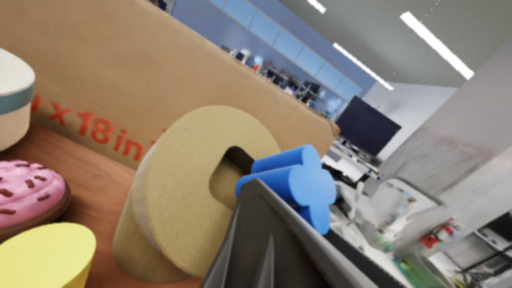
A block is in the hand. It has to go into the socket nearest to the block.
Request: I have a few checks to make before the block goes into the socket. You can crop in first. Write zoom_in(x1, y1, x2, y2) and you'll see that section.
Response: zoom_in(180, 98, 370, 288)
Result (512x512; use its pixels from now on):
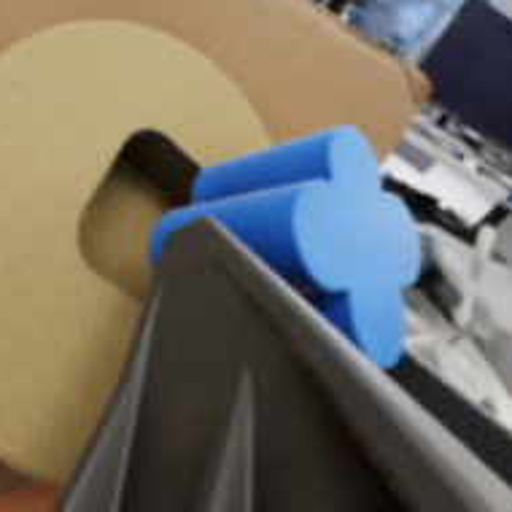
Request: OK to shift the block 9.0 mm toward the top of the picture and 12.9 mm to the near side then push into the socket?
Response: No. Turn the block 15.2° counterclockwise, as seen from its tail end. Then make that move, and guide it straight in.
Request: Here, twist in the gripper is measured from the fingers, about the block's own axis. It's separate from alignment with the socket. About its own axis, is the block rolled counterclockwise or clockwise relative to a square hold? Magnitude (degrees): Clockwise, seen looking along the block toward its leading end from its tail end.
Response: Clockwise, 23.6°
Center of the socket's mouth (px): (163, 219)
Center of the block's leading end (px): (220, 251)
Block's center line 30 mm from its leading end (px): (322, 240)
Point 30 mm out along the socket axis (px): (256, 204)
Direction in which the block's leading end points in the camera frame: [-0.66, 0.28, 0.70]
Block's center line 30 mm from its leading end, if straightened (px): (324, 243)
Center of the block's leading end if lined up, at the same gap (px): (177, 217)
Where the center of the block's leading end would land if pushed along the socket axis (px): (206, 252)
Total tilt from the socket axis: 1.5°
